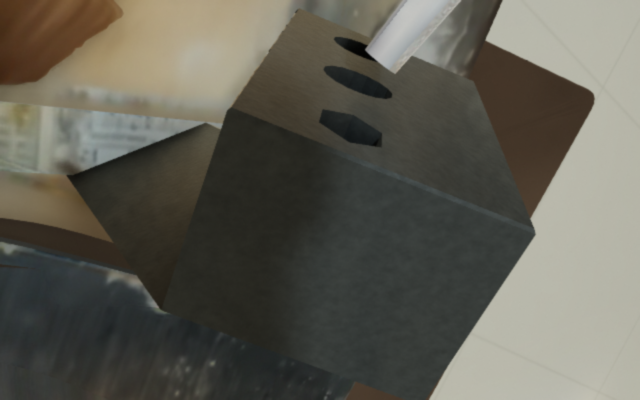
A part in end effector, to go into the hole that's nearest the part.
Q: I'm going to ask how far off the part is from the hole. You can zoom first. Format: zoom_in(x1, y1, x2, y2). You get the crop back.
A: zoom_in(280, 0, 440, 160)
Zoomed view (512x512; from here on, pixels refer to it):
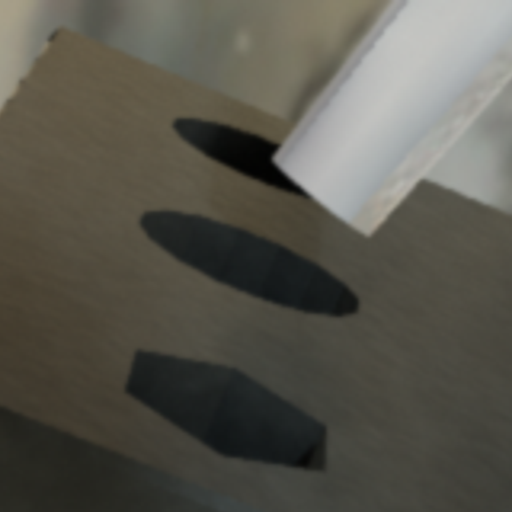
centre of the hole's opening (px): (250, 262)
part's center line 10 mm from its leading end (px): (451, 39)
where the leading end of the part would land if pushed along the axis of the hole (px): (282, 282)

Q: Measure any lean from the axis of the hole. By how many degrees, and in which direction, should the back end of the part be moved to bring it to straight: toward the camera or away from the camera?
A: 6°, toward the camera

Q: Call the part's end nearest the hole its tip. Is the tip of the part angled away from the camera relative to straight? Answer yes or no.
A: no

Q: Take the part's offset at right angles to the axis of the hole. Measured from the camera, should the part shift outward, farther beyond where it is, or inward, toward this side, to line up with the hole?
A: Outward

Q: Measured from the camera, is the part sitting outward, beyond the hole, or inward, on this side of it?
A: Inward
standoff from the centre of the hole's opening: 5 mm
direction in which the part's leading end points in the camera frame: [-0.62, 0.70, 0.36]
